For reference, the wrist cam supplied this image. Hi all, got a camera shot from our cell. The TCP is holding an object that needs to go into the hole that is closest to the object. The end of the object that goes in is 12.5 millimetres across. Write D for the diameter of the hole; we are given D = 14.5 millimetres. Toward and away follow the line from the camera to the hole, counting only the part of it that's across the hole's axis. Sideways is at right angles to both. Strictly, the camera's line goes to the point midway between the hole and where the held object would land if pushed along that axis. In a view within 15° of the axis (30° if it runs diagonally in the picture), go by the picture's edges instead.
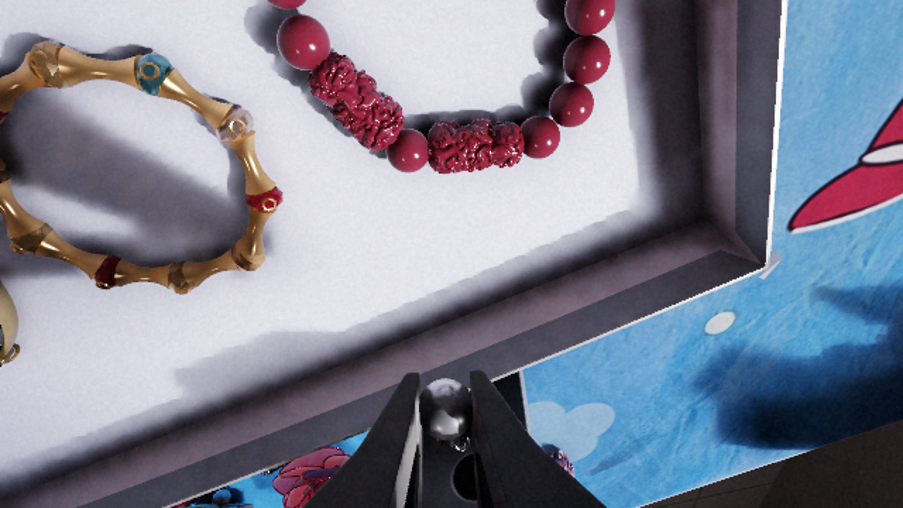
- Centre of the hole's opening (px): (476, 475)
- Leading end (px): (463, 450)
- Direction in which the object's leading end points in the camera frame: [0.26, 0.82, 0.51]
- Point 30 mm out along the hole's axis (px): (451, 417)
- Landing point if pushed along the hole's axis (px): (487, 506)
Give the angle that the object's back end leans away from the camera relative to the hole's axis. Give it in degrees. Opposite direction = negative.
3
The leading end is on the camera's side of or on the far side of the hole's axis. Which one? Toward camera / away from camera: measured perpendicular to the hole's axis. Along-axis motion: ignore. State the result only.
Camera's side
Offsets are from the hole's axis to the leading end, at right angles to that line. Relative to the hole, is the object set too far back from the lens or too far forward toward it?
Too far forward toward the lens, 9.7 mm.
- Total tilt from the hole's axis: 3 degrees
